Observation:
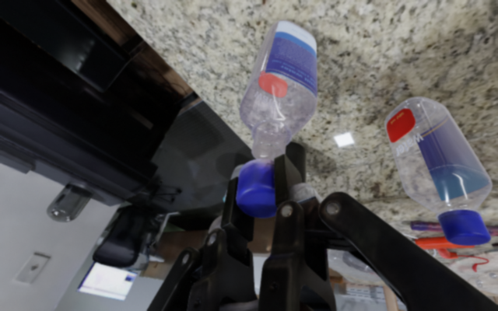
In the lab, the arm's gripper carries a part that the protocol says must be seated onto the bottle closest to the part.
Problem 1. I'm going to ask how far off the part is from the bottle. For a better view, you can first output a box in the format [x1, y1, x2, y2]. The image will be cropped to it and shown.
[190, 110, 310, 230]
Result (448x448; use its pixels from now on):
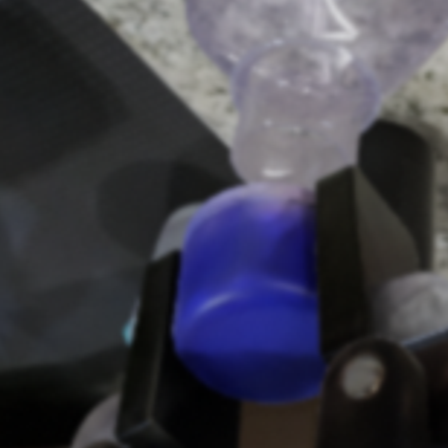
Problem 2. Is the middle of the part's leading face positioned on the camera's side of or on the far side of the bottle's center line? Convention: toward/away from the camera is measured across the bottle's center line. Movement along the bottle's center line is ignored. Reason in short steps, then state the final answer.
Leading end at (270, 248), bottle at (292, 163)
Gap along the axis ≈ 23.5 mm
Pushed straight on, it lands at (288, 148)
Its miss has a component of 13.6 px towards the camera
Scale that way ≈ 3.2 px/mm
Offset = 13.6 / 3.2 = 4.2 mm
So: camera's side
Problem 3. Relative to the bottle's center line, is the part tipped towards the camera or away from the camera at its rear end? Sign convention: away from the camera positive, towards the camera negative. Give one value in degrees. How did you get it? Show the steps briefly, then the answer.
If it were straight, the part would be seen about 58° from end-on
It's seen about 44° from end-on
Its rear end leans 58 - 44 = 14° towards the camera, so its leading end points away from the camera
So: -14
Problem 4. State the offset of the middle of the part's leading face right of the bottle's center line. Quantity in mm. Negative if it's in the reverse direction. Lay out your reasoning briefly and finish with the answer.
Leading end at (270, 248), bottle at (292, 163)
Gap along the axis ≈ 23.5 mm
Pushed straight on, it lands at (288, 148)
Its miss has a component of 5.8 px left
Scale that way ≈ 5.07 px/mm
Offset = 5.8 / 5.07 = 1.1 mm
So: -1.1
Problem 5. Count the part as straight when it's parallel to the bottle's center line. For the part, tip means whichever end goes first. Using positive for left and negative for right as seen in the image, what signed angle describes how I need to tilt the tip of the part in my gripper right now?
-6°
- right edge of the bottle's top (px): (355, 174)
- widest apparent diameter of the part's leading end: 173 px
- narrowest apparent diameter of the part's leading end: 125 px
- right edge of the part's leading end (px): (356, 257)
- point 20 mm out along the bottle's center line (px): (277, 245)
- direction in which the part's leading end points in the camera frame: [0.07, -0.61, 0.79]
